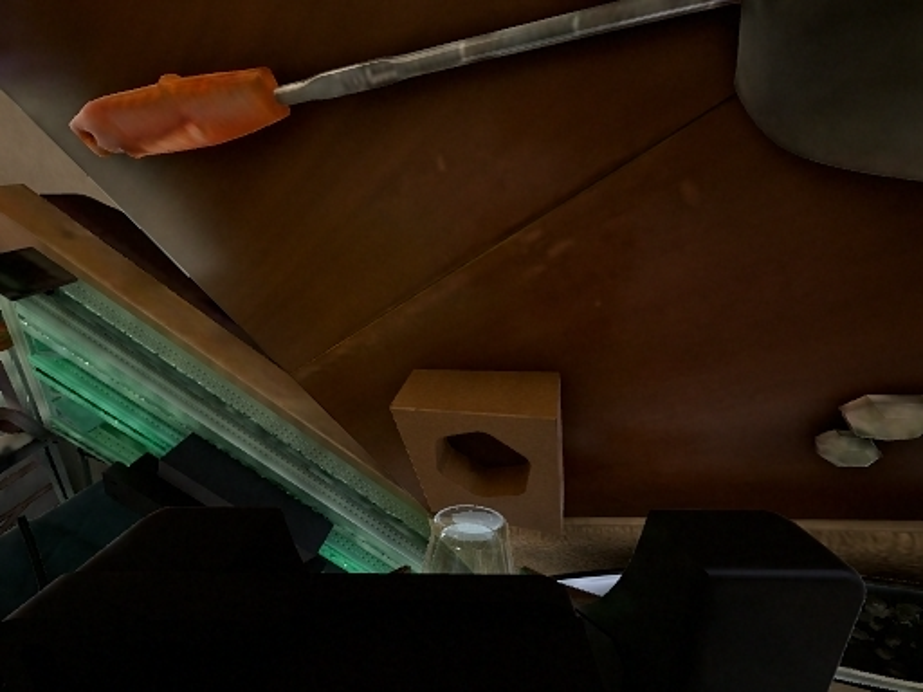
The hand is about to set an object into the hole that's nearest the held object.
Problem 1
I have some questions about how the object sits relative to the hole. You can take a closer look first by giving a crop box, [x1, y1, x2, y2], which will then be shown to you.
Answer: [360, 380, 570, 590]
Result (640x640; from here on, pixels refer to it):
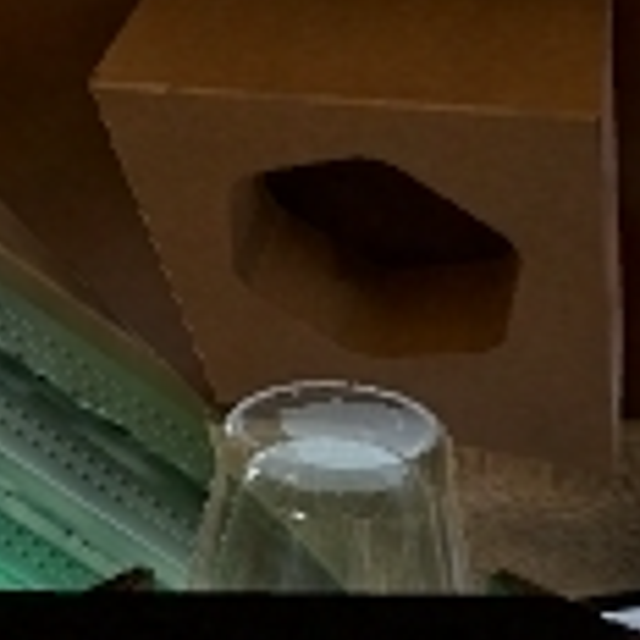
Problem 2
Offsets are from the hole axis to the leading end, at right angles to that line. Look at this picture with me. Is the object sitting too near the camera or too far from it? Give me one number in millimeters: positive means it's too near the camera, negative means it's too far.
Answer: -34.3 mm
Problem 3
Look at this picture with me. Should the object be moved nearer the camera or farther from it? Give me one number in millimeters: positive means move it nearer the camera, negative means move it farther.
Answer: +34.3 mm
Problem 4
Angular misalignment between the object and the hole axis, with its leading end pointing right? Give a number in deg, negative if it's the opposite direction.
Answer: -12.9
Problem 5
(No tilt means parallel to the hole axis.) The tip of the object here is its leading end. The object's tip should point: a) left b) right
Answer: b
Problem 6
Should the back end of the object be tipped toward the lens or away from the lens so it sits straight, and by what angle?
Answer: Toward the lens, 3.8°
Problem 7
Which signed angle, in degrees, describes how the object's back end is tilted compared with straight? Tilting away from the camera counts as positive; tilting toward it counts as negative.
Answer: +3.8°
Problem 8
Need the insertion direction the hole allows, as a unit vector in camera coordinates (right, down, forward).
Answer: [0.28, -0.54, 0.79]
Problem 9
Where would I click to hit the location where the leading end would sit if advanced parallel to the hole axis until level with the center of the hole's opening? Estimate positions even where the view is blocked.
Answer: (346, 389)
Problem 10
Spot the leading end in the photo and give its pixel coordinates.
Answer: (336, 429)
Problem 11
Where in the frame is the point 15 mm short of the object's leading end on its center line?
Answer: (332, 536)
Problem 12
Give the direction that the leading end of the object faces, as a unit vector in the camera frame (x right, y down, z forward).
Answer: [0.06, -0.64, 0.77]
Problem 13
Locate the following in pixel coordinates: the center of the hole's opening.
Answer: (367, 265)
